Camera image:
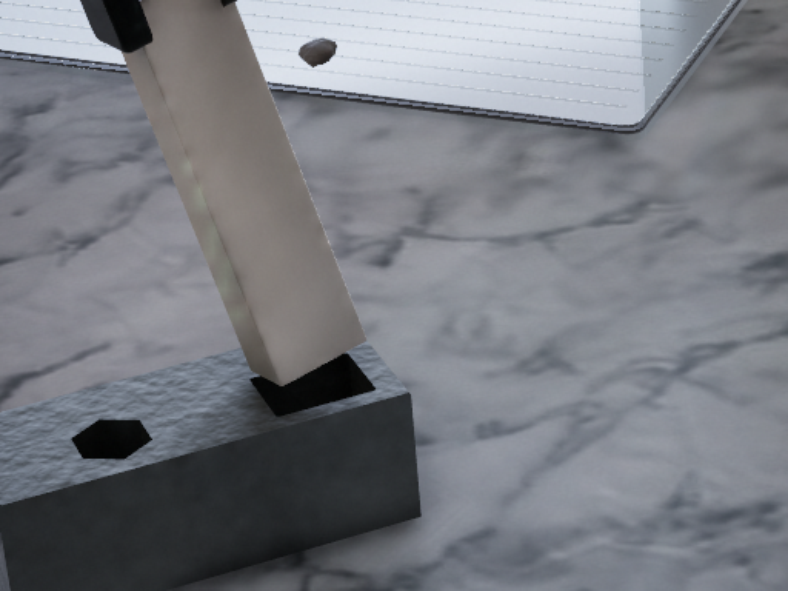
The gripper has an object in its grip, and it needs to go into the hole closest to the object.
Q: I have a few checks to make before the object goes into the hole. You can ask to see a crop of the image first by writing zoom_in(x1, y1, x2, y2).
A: zoom_in(10, 0, 470, 460)
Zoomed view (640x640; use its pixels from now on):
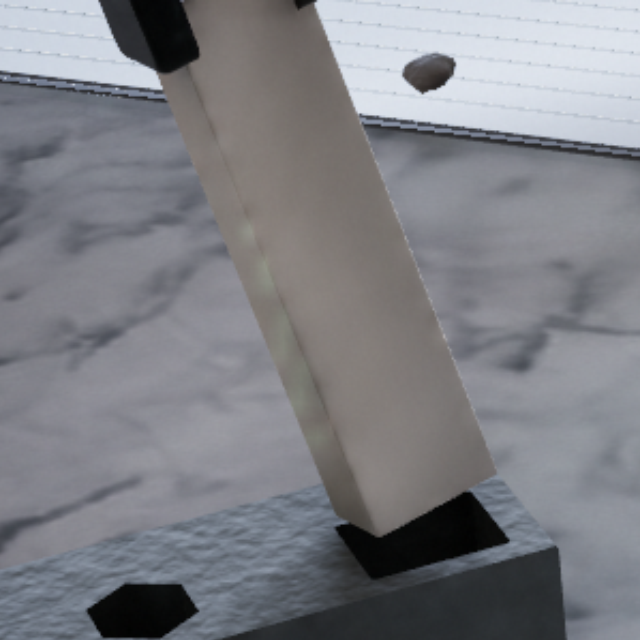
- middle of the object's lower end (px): [417, 496]
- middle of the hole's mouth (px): [421, 534]
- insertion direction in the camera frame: [0.07, 0.86, 0.50]
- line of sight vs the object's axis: 69 degrees
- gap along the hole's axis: 4.7 mm
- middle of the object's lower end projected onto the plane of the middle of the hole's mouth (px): [419, 520]
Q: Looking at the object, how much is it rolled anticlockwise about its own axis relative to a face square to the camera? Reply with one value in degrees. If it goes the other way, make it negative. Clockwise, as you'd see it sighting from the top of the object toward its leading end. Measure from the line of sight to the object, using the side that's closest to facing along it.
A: 18
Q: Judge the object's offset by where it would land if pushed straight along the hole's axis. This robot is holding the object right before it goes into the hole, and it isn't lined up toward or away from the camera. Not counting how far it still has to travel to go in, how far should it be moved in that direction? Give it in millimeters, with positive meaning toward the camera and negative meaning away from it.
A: +4.6 mm
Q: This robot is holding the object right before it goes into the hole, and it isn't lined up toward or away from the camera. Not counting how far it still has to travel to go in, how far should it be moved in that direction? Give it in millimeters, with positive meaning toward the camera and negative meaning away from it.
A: +4.6 mm
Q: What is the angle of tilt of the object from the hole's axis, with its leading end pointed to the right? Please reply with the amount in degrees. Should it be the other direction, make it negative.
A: 15
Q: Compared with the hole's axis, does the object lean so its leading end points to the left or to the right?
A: right
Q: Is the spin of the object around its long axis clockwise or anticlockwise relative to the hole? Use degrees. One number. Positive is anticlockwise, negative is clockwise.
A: 7
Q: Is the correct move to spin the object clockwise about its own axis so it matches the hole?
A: yes
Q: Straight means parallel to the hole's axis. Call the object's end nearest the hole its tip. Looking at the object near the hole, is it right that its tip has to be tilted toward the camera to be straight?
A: No
